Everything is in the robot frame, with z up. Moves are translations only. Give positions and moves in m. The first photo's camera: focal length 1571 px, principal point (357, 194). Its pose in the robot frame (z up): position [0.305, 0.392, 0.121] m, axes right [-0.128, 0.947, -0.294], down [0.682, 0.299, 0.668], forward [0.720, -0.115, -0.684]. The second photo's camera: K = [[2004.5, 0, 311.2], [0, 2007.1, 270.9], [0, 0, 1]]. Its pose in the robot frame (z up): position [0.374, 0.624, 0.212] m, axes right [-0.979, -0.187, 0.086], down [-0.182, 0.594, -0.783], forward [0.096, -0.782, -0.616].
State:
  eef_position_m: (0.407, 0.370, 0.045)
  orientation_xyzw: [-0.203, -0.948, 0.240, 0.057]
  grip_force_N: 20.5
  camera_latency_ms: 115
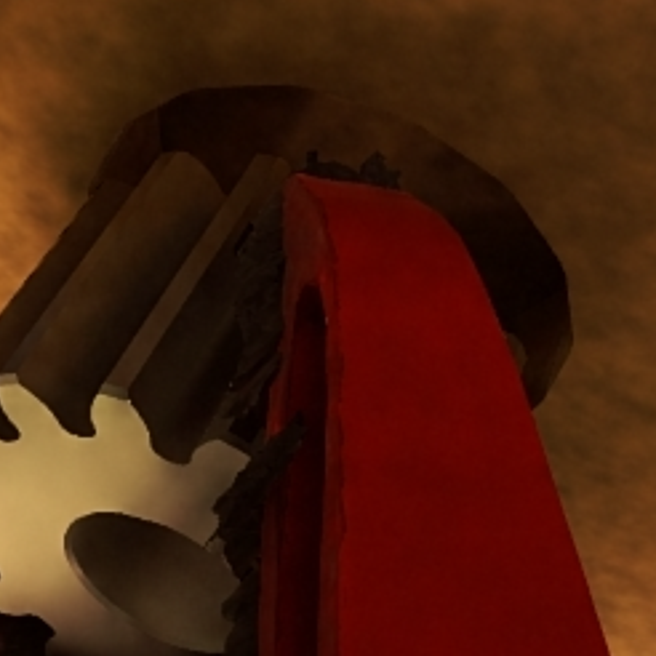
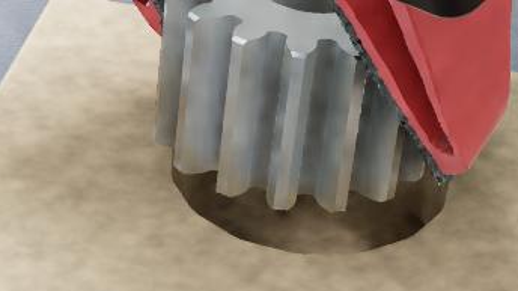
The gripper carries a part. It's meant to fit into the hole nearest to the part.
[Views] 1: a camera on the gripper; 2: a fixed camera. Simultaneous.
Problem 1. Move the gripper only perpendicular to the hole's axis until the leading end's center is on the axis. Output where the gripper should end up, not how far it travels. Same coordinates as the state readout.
(0.404, 0.371, 0.045)
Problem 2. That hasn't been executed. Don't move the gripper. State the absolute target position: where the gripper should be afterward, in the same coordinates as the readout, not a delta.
(0.407, 0.370, 0.045)
